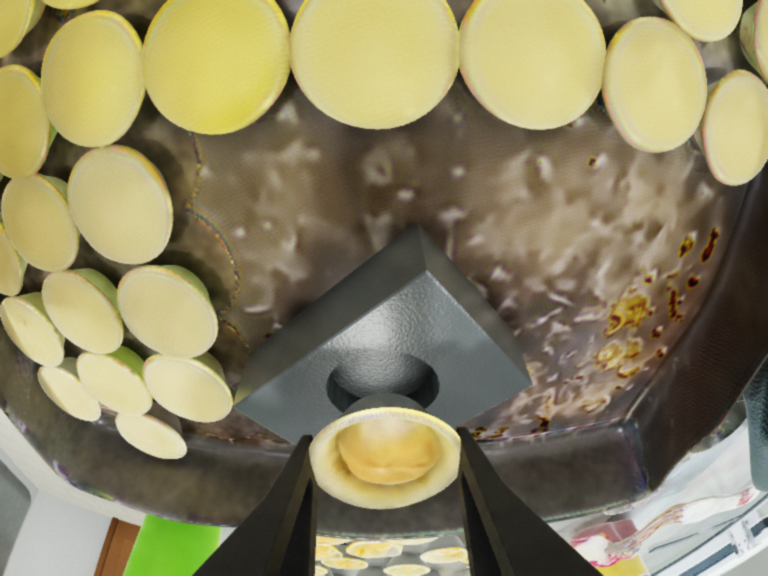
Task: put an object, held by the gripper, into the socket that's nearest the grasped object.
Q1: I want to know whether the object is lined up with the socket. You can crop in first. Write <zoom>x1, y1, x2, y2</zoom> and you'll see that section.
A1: <zoom>280, 280, 510, 510</zoom>
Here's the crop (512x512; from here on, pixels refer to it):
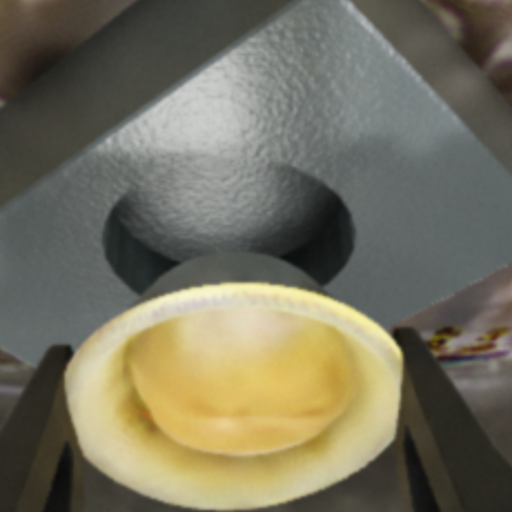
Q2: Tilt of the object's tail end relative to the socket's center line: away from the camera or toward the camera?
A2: Toward
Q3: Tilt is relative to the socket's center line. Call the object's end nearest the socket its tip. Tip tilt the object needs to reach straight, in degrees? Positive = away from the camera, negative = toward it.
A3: -9°
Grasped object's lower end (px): (233, 319)
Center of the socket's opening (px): (229, 246)
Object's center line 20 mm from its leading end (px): (236, 408)
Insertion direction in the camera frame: [-0.02, -0.57, 0.82]
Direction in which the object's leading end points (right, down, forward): [-0.02, -0.43, 0.90]
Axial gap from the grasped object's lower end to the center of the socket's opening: 17.0 mm
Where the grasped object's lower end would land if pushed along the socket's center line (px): (232, 245)
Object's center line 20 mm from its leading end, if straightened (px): (235, 419)
